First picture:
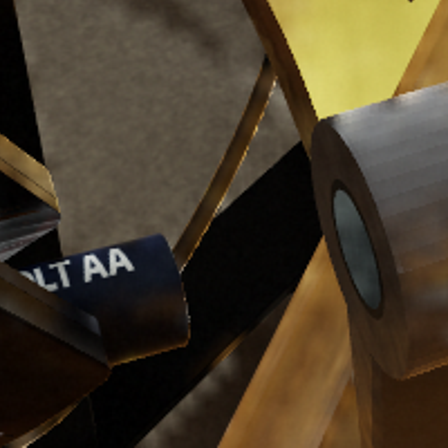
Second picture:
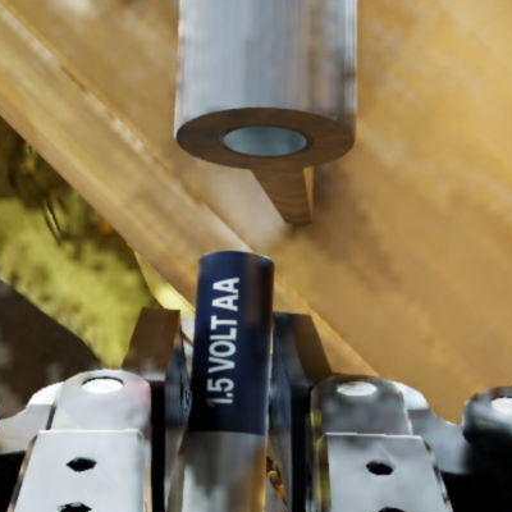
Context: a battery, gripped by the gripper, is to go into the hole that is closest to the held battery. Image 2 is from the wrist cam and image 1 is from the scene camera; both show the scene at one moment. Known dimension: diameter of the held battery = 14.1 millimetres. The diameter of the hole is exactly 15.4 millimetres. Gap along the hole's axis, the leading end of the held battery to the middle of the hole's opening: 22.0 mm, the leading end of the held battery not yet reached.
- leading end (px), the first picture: (176, 287)
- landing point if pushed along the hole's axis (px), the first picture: (342, 234)
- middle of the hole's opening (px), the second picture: (264, 141)
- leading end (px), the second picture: (236, 260)
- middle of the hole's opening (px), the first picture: (356, 249)
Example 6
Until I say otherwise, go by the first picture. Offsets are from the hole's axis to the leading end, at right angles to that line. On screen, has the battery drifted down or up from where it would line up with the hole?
Up
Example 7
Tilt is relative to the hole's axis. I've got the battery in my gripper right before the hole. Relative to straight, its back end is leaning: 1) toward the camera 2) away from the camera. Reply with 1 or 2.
1
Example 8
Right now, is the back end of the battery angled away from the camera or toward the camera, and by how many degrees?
Toward the camera, 2 degrees
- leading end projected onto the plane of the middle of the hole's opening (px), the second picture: (240, 146)
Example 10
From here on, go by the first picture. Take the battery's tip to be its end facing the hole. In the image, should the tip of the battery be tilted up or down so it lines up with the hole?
up
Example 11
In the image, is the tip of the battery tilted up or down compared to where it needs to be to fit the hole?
down
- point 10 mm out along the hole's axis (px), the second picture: (263, 193)
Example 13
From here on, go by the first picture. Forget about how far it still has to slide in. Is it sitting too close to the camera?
No
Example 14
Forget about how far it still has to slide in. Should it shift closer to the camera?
Yes
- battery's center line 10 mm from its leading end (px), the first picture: (95, 309)
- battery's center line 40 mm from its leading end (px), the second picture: (224, 480)
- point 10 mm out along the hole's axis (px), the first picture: (280, 273)
